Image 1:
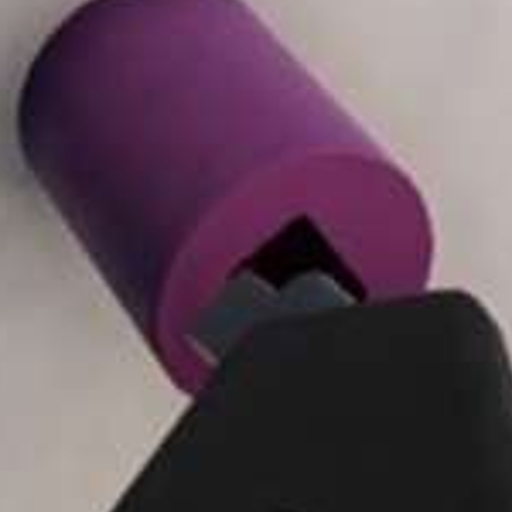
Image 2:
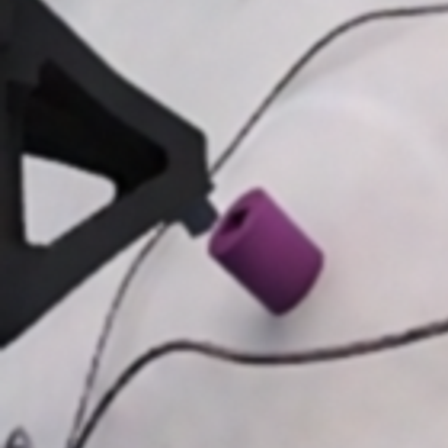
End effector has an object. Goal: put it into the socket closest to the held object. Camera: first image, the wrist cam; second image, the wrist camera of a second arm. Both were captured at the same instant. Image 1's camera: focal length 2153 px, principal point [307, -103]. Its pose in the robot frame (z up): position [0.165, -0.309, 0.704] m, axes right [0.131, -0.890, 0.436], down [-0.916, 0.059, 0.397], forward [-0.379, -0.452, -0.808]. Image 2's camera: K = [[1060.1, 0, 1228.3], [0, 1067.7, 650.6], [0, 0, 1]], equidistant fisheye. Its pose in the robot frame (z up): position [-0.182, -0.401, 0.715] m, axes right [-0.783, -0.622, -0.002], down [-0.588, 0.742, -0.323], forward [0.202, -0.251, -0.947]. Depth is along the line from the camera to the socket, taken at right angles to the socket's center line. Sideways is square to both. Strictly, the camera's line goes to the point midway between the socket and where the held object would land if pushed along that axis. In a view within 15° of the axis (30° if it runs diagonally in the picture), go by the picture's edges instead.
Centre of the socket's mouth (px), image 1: [299, 288]
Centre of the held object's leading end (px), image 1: [248, 336]
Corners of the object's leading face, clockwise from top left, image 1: [245, 264], [312, 340], [252, 405], [181, 331]
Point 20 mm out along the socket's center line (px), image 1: [450, 477]
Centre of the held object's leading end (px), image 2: [206, 227]
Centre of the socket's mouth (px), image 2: [235, 221]
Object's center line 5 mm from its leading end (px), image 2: [196, 212]
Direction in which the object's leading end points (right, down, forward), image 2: [0.01, 0.46, 0.89]
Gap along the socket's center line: 5 mm
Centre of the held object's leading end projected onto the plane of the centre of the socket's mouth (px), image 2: [218, 239]
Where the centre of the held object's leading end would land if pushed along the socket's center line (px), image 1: [216, 293]
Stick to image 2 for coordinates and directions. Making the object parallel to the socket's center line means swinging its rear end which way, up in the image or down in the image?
Down
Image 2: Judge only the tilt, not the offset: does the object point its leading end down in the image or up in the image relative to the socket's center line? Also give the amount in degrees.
7° down
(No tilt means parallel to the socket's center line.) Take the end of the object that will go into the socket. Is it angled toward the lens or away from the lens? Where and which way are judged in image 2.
Toward the lens
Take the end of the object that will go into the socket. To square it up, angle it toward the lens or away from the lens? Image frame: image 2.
Away from the lens
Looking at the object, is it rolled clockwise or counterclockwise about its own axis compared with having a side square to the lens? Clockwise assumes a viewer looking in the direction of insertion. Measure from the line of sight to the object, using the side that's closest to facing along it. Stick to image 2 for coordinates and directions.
Counterclockwise
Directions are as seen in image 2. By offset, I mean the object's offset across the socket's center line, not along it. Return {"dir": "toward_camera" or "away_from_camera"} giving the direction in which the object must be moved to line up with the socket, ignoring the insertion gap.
{"dir": "toward_camera"}
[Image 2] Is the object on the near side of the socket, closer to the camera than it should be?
No
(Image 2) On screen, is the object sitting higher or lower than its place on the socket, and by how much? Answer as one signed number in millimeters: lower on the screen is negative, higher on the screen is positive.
-6 mm
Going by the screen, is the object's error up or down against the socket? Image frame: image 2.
The error is down on the screen.
